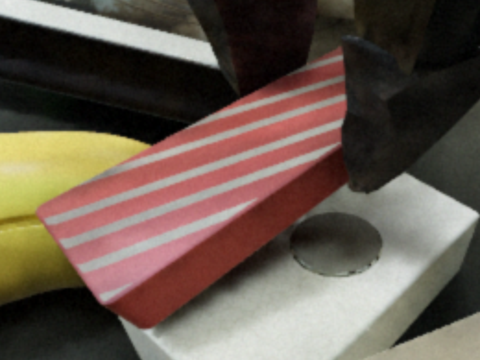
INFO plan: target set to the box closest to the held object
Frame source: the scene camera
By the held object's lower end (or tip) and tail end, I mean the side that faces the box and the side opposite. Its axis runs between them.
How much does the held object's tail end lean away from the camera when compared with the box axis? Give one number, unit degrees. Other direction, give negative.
-11
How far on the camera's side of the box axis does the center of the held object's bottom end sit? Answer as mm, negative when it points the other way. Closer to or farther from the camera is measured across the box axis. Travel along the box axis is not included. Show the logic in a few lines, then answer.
Lower end at (299, 159), box at (337, 240)
Gap along the axis ≈ 12.5 mm
Pushed straight on, it lands at (299, 208)
Its miss has a component of 31.4 px farther from the camera
Scale that way ≈ 3.06 px/mm
Offset = 31.4 / 3.06 = 10.3 mm
Answer: -10.3
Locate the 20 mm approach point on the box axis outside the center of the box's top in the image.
(343, 157)
